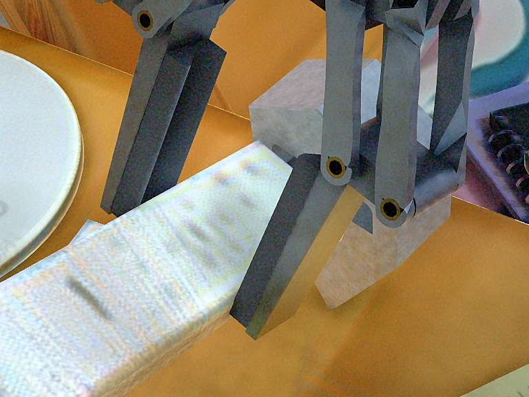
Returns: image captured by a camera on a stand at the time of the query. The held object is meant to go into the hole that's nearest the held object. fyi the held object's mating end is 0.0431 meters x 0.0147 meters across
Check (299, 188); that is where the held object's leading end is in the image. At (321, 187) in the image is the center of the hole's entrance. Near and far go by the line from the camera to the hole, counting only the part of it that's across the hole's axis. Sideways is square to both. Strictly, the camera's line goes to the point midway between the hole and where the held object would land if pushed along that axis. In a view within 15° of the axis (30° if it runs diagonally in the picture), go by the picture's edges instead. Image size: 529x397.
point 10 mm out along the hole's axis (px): (301, 205)
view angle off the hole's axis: 62 deg
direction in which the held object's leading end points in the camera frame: [0.63, -0.38, 0.67]
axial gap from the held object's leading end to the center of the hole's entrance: 0.5 cm
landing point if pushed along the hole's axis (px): (310, 178)

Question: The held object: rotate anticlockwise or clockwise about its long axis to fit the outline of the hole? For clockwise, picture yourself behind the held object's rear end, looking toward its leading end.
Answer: anticlockwise

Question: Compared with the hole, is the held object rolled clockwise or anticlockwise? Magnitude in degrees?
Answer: clockwise, 10 deg

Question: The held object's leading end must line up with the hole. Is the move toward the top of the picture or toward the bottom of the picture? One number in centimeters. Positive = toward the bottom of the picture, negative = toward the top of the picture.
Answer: 0.5

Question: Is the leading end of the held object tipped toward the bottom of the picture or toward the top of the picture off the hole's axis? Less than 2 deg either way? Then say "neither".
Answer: down

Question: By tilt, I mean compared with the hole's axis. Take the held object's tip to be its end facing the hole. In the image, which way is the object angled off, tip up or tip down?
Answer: Tip down

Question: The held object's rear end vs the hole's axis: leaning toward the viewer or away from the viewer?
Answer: toward

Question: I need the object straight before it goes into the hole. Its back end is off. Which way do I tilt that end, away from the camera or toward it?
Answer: Away from the camera.

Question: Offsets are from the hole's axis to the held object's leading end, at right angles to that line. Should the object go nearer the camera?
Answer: Yes

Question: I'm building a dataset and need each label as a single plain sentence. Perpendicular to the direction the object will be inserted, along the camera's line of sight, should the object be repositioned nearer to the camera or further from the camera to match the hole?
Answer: It should be repositioned nearer to the camera.

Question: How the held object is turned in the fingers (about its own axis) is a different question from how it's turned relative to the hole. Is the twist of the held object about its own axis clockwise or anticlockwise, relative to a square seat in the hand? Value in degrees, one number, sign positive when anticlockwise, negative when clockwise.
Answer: 0
